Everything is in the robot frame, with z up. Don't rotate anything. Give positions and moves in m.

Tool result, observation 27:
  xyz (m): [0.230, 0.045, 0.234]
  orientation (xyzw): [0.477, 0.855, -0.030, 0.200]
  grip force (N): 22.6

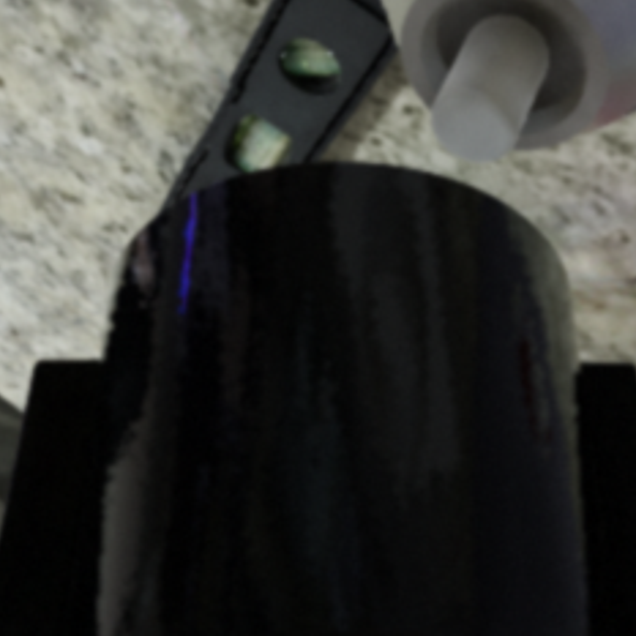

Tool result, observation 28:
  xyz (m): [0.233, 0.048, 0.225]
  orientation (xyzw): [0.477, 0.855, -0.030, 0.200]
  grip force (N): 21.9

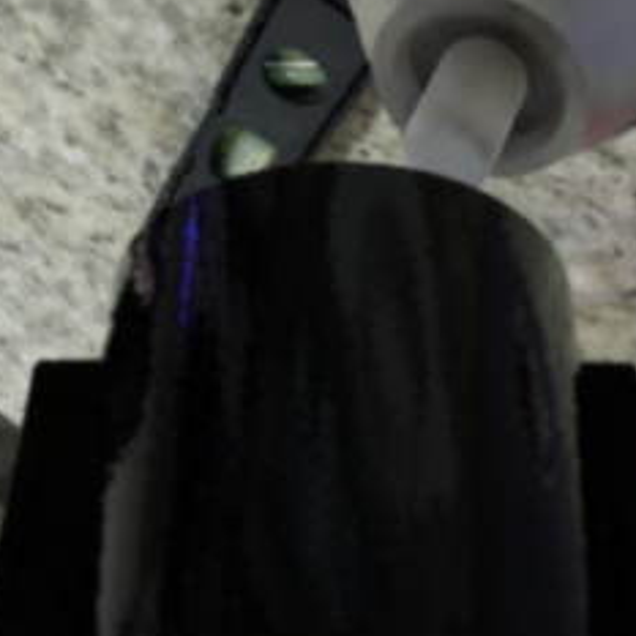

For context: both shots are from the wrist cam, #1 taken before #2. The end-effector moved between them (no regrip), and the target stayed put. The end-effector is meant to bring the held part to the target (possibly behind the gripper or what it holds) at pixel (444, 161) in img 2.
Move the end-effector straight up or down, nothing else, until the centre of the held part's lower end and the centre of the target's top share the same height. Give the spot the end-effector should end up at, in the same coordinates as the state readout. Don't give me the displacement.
[0.233, 0.048, 0.197]
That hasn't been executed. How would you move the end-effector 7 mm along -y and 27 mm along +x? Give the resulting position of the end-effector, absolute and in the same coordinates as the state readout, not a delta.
[0.260, 0.041, 0.225]
